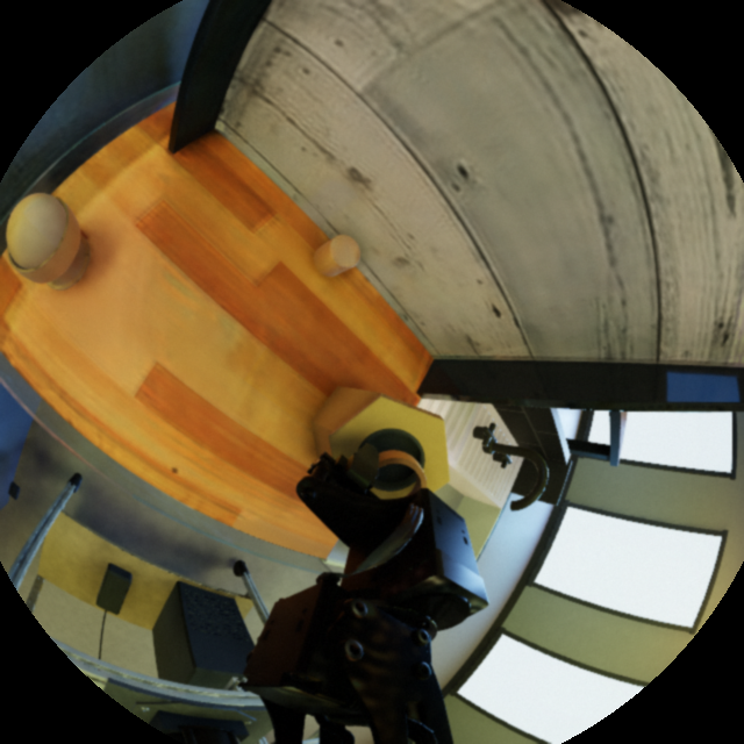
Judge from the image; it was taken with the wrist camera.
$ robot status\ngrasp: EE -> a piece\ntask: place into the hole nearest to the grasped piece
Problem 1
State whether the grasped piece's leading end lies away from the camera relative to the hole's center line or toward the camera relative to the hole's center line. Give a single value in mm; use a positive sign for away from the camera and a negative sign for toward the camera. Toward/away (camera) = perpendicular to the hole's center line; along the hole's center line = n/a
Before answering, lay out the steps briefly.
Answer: Leading end at (391, 478), hole at (390, 461)
Gap along the axis ≈ 9.5 mm
Pushed straight in, it lands at (391, 472)
Its miss has a component of 11.8 px away from the camera
Scale that way ≈ 1.34 px/mm
Offset = 11.8 / 1.34 = 8.8 mm
Answer: 8.8
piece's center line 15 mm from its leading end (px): (394, 488)
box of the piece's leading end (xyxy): [360, 449, 422, 505]
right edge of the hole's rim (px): (421, 460)
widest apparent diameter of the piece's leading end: 62 px
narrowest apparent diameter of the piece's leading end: 55 px
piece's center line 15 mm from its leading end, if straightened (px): (392, 489)
